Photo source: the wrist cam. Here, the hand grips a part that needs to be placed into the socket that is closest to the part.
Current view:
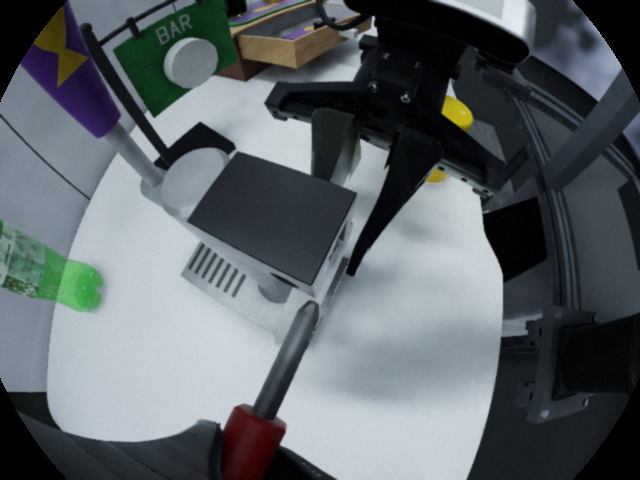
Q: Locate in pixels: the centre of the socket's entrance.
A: (285, 279)
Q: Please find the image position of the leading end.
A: (314, 302)
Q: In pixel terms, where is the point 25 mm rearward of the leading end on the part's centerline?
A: (276, 385)
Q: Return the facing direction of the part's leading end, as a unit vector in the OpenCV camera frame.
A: [0.37, -0.78, 0.50]
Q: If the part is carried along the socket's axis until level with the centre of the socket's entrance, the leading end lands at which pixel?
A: (316, 296)
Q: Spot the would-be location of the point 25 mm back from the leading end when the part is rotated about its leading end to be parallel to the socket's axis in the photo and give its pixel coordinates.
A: (274, 380)
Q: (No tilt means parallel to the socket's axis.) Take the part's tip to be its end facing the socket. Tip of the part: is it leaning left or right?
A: Left.
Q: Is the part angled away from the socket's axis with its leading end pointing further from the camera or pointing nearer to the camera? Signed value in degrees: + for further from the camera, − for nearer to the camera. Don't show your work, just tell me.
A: +11
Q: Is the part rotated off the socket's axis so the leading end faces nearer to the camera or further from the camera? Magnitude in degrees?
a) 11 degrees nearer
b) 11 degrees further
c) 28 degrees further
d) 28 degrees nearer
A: b
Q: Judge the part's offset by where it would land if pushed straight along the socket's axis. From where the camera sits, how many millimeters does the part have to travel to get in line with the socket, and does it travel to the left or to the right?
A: 9.8 mm, to the left
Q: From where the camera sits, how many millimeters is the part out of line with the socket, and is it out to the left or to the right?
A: 9.8 mm, to the right
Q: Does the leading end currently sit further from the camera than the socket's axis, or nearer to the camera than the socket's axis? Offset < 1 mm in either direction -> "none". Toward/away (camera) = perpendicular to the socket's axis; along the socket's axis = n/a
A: further
